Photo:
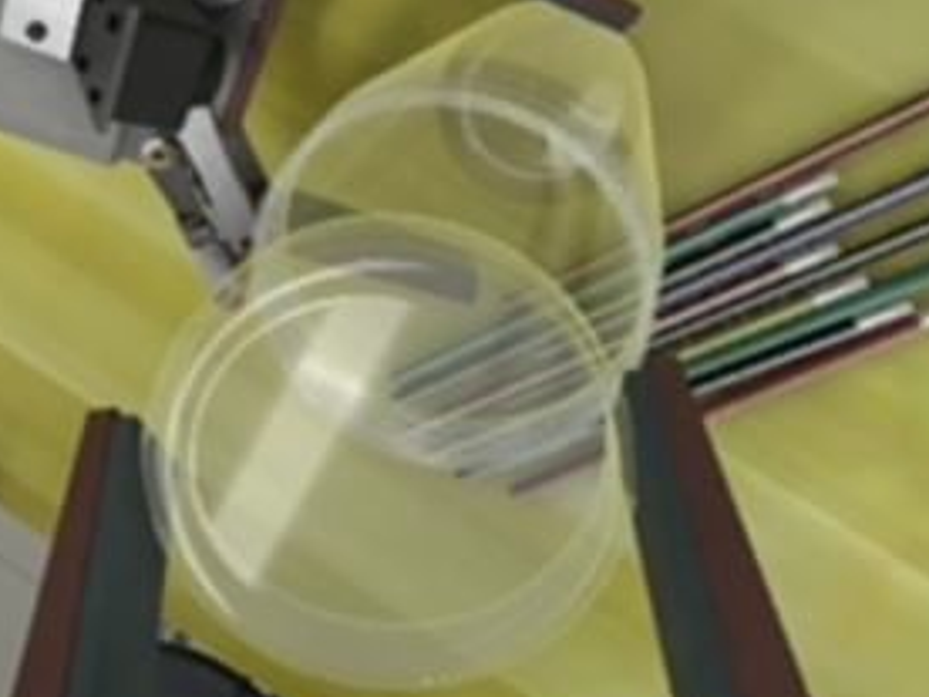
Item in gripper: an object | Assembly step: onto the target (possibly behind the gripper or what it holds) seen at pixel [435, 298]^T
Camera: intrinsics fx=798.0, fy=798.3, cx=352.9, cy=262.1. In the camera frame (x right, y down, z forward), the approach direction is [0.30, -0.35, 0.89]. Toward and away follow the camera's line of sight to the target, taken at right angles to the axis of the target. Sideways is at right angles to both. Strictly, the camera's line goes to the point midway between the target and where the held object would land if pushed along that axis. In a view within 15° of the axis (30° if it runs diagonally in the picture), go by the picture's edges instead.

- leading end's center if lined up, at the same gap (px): (418, 329)
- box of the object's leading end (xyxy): [168, 214, 617, 630]
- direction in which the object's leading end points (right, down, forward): [0.10, -0.23, 0.97]
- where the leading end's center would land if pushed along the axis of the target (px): (405, 398)
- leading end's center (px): (387, 435)
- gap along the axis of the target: 11.7 mm

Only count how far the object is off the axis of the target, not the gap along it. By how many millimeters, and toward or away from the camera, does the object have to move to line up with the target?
19.9 mm toward the camera.

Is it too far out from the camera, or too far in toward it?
Too far out from the camera, 19.9 mm.
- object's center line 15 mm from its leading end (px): (380, 482)

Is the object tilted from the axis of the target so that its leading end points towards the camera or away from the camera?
away
